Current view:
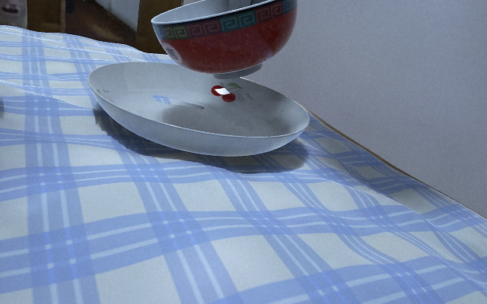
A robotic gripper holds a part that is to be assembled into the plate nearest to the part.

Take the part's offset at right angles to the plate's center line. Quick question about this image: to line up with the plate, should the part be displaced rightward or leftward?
It should be displaced leftward.
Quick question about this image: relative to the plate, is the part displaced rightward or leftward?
It's displaced rightward.
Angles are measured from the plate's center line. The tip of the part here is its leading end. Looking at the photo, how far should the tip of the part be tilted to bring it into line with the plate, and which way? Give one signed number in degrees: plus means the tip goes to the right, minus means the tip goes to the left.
-24.0°
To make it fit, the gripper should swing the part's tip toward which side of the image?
Left
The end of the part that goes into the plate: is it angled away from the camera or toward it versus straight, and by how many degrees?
Away from the camera, 5.2°
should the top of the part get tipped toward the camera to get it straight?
no
